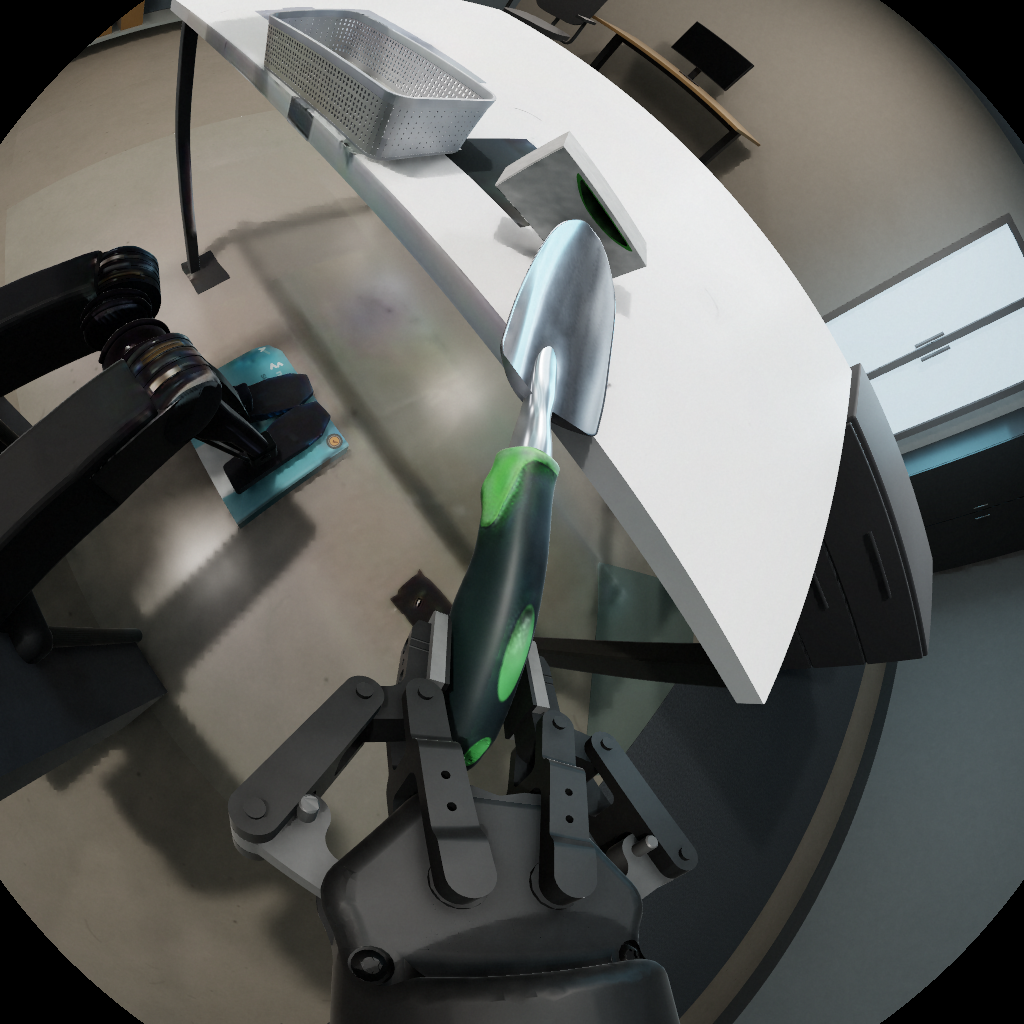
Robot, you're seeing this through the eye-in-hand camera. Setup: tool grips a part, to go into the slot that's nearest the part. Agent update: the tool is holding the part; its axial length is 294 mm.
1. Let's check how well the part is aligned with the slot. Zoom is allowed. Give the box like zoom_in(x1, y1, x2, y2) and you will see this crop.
zoom_in(340, 30, 770, 460)
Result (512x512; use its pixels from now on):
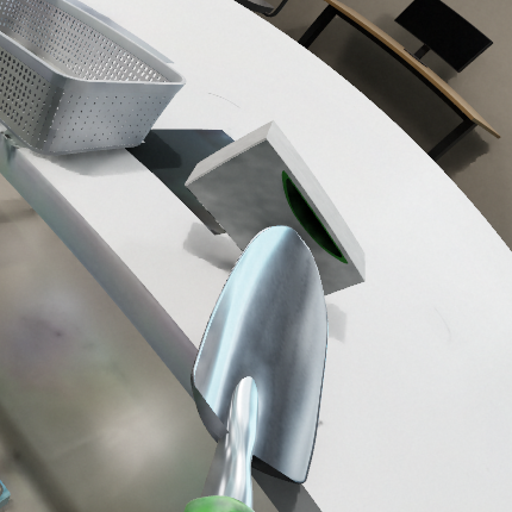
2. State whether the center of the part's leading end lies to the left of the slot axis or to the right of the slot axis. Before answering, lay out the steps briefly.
Leading end at (301, 238), slot at (310, 221)
Gap along the axis ≈ 11.9 mm
Pushed straight in, it lands at (303, 228)
Its miss has a component of 5.7 px left
Scale that way ≈ 1.92 px/mm
Offset = 5.7 / 1.92 = 3.0 mm
Answer: left
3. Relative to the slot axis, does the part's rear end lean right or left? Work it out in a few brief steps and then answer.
Leading end at (301, 238)
50 mm back along its center line: (282, 300)
If it were straight, that would be at (293, 291)
The difference has a component of 9.1 px left
At about 2.24 px/mm, that's 9.1 / 2.24 = 4.1 mm
Its rear end leans asin(4.1 / 50) = 5° that way, so its leading end points right
Answer: left
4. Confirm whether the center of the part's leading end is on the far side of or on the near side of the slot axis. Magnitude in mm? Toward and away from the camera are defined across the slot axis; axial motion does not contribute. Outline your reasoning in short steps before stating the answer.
Leading end at (301, 238), slot at (310, 221)
Gap along the axis ≈ 11.9 mm
Pushed straight in, it lands at (303, 228)
Its miss has a component of 7.8 px to the far side
Scale that way ≈ 1.56 px/mm
Offset = 7.8 / 1.56 = 5.0 mm
Answer: far side, 5.0 mm
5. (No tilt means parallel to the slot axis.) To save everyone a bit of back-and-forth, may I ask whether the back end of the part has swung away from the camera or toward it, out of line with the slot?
Away
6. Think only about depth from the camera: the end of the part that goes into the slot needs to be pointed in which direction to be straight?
Away from the camera
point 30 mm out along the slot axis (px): (306, 248)
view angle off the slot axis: 28°
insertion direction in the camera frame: [0.20, -0.91, 0.37]
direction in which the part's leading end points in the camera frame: [0.28, -0.93, 0.24]
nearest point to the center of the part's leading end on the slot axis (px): (308, 231)
